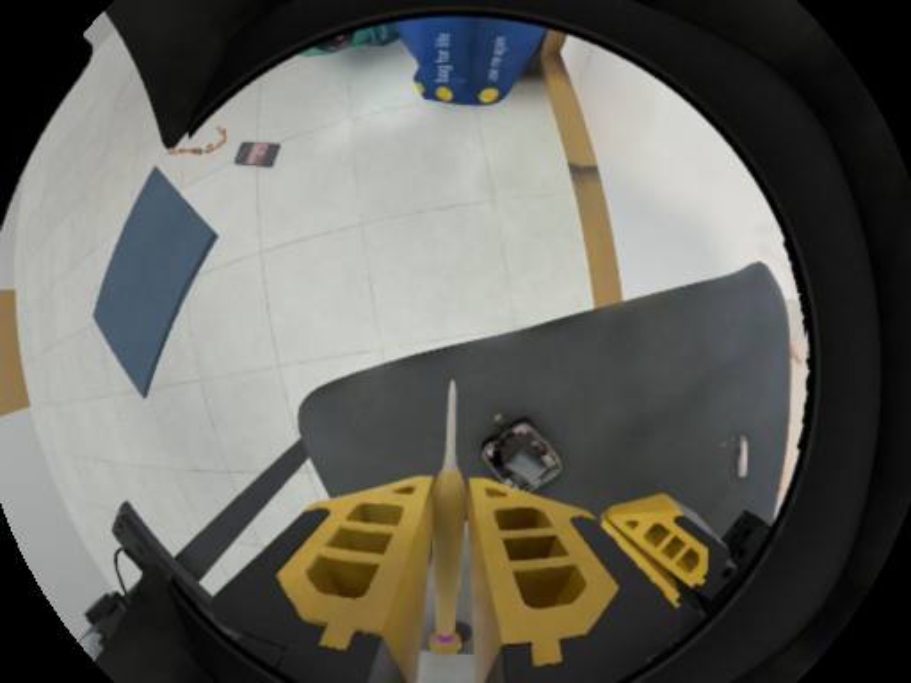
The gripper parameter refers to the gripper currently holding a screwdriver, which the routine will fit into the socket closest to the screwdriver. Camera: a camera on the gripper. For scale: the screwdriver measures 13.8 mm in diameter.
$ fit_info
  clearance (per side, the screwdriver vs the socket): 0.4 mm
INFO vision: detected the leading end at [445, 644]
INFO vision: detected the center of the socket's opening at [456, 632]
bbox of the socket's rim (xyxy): [440, 621, 472, 644]
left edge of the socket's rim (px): [440, 636]
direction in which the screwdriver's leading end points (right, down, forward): [-0.03, 0.98, 0.19]
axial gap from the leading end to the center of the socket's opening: 3.4 mm
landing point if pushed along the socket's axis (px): [446, 647]

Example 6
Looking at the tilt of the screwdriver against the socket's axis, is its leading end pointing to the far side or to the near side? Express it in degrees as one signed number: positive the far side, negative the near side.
6

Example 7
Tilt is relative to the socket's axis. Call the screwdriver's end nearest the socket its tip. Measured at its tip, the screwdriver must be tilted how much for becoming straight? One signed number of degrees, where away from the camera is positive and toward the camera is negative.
-6°

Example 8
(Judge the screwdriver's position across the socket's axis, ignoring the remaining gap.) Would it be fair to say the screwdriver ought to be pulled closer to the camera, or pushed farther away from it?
pushed

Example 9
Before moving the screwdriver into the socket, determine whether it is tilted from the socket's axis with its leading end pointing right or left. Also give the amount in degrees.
9° left

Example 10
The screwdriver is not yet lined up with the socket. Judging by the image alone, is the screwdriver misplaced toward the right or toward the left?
Toward the left

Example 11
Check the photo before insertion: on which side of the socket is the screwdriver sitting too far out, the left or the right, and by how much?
The left, 6.6 mm
